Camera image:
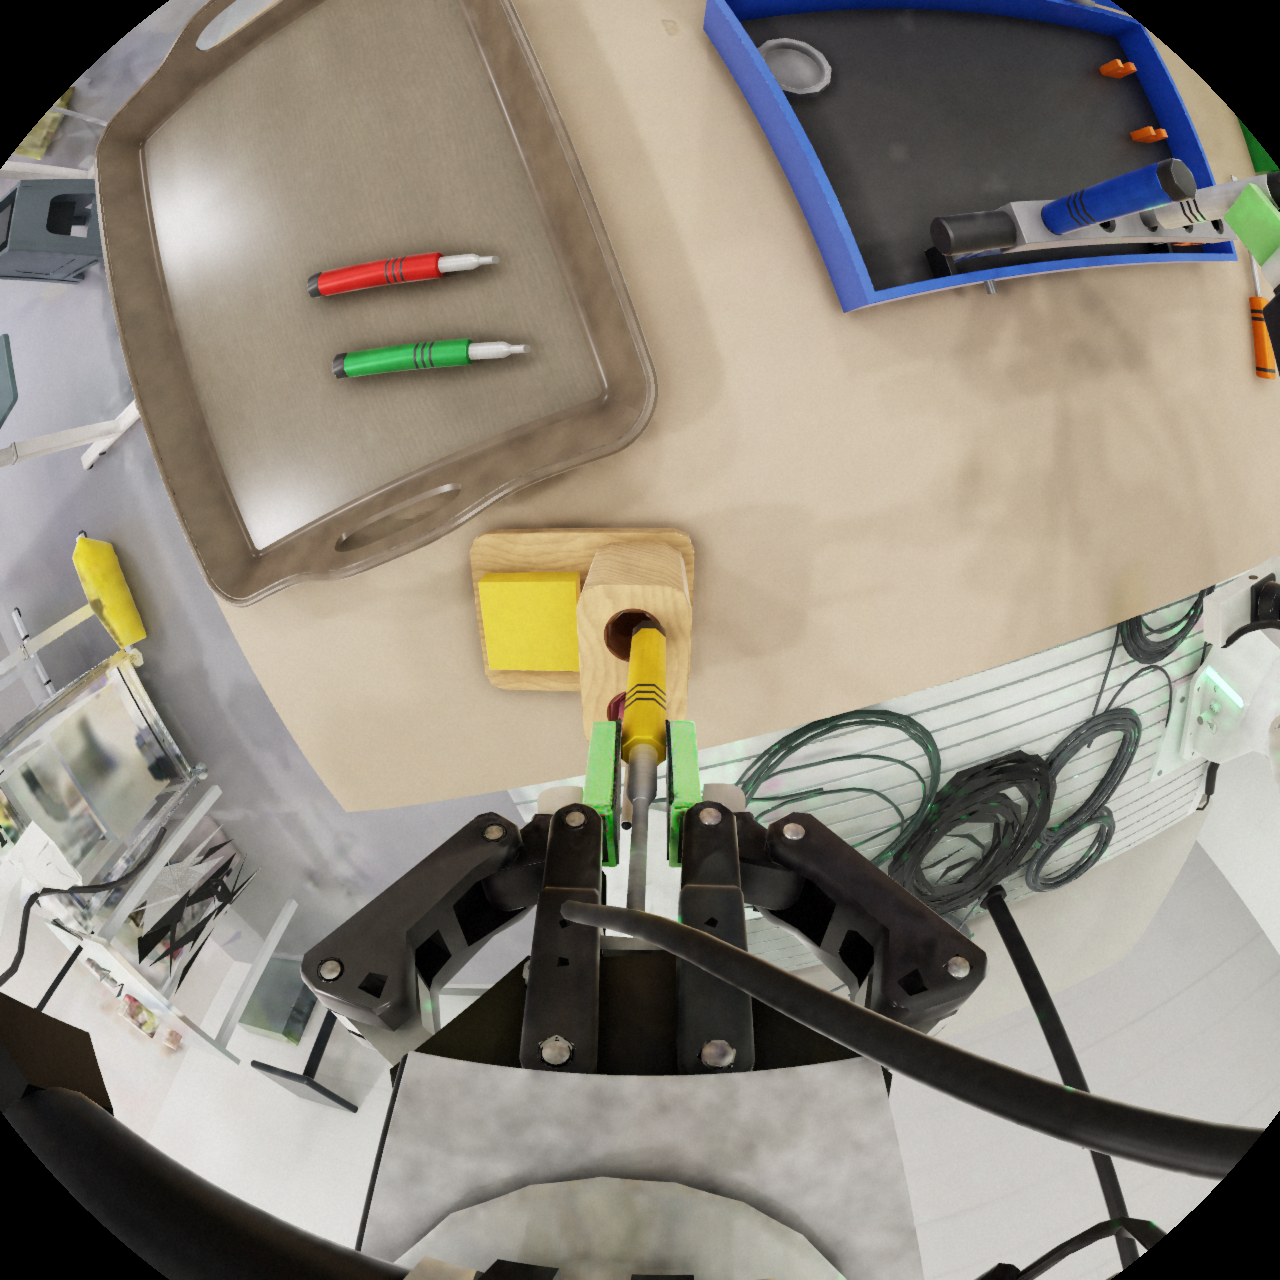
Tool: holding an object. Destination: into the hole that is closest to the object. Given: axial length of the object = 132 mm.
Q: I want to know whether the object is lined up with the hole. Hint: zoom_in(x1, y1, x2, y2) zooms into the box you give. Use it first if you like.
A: zoom_in(570, 580, 710, 720)
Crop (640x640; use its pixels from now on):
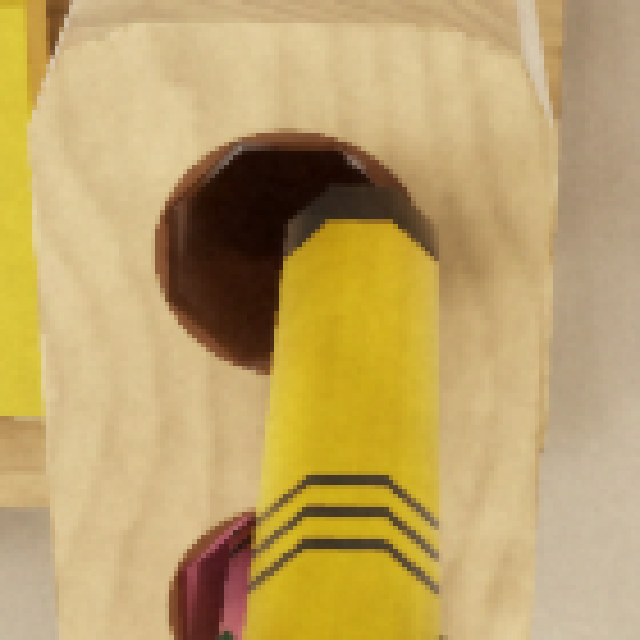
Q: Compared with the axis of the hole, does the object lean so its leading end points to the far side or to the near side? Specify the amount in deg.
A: Near side, 2°
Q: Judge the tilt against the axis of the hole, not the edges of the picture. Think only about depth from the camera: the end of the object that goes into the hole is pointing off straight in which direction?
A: Toward the camera
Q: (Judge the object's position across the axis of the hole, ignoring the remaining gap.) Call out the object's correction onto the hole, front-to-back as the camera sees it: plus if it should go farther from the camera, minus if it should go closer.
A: +2 mm
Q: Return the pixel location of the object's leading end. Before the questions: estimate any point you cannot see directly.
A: (362, 247)
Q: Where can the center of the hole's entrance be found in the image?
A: (290, 256)
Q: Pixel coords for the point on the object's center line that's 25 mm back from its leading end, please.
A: (355, 391)
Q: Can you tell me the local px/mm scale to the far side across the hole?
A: 10.1
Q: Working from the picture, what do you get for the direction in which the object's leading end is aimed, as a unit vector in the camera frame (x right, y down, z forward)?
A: [0.04, -0.47, 0.88]
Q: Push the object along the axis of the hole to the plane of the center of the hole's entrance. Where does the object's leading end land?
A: (362, 236)
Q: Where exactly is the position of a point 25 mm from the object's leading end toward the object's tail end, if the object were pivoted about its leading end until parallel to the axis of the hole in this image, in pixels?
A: (357, 383)
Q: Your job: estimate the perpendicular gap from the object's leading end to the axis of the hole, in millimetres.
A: 7 mm
